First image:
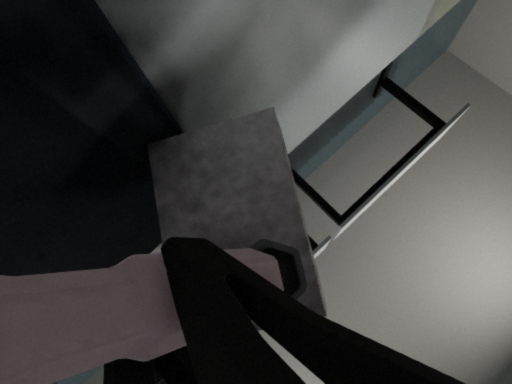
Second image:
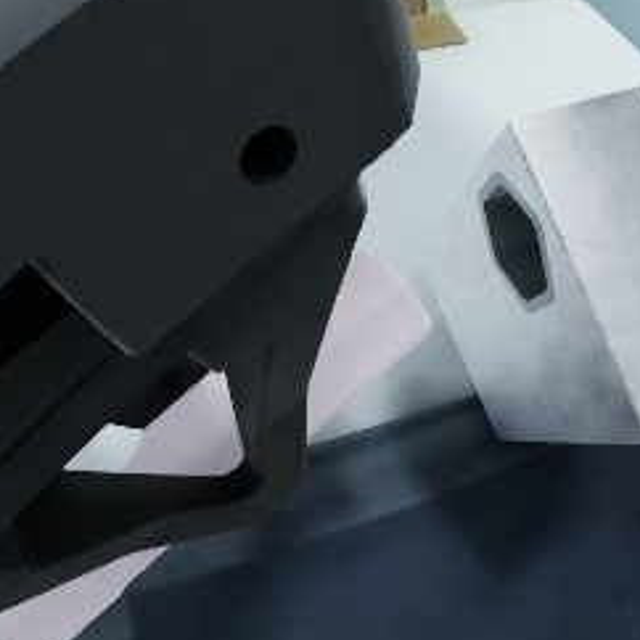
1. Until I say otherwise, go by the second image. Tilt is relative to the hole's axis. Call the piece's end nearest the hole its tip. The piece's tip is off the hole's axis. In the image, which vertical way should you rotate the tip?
Down
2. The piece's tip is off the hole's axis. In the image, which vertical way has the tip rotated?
Up
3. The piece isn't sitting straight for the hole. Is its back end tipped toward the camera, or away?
Toward
